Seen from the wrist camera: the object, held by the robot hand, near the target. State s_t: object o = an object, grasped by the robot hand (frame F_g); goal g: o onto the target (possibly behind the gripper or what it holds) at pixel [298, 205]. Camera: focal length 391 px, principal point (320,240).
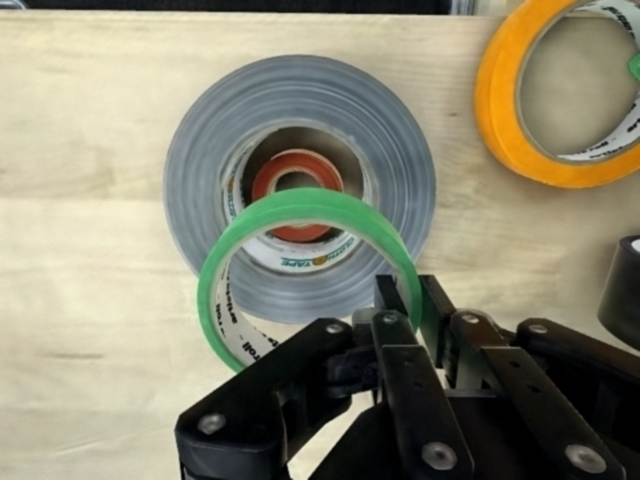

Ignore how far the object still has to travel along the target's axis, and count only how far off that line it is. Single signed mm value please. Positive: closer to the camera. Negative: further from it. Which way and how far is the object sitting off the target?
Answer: -26.8
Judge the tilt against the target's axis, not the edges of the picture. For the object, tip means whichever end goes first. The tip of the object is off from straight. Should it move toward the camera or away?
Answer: away
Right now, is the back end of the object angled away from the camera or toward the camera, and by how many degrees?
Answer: Away from the camera, 4 degrees
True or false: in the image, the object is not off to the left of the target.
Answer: True
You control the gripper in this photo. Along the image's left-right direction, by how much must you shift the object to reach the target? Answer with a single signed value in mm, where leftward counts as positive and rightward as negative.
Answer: +14.1 mm
